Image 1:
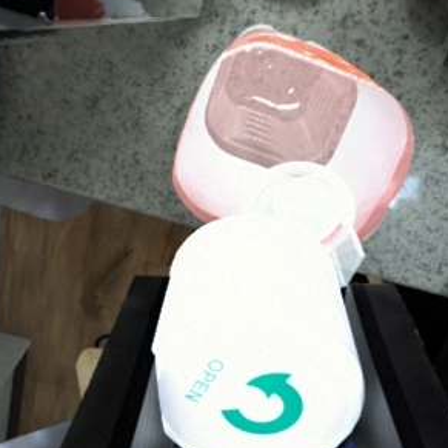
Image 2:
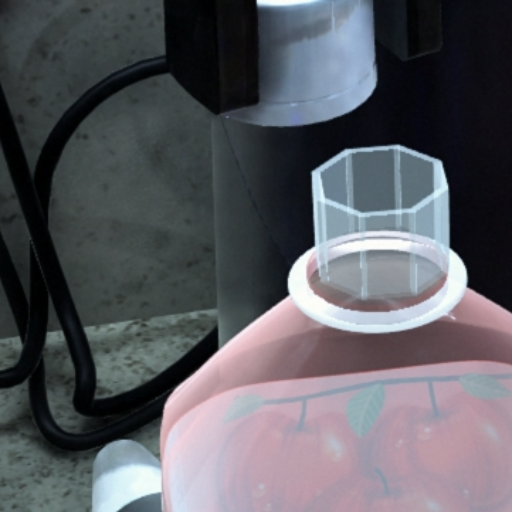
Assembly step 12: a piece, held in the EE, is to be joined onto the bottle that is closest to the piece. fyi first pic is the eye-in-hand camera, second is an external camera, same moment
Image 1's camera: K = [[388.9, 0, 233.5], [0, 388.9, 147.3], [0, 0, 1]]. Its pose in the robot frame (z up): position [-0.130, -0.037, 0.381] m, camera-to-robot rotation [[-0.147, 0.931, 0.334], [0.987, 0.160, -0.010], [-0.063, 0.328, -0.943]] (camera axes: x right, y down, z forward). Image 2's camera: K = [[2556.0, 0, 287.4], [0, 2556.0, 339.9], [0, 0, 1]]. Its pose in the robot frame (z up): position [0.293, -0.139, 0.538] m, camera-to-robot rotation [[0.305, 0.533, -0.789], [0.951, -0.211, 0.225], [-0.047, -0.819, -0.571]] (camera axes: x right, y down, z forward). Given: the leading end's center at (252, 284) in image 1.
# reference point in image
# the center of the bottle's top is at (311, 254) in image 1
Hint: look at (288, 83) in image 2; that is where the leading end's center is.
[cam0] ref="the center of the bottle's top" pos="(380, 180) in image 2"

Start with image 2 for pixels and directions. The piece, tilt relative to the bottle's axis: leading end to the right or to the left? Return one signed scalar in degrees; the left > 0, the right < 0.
0.4
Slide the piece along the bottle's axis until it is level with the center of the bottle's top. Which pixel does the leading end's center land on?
(293, 183)
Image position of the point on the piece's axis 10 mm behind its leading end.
(285, 32)
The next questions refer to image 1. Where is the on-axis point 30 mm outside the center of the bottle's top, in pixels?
(334, 359)
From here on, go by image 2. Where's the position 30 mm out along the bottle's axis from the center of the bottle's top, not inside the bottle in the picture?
(375, 30)
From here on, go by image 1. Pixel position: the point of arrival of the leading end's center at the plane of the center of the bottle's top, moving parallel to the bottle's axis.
(254, 228)
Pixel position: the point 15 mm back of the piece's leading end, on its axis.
(251, 350)
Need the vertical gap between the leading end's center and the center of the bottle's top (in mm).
20.4
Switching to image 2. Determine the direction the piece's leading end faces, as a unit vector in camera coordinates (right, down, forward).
[0.04, 0.82, 0.57]
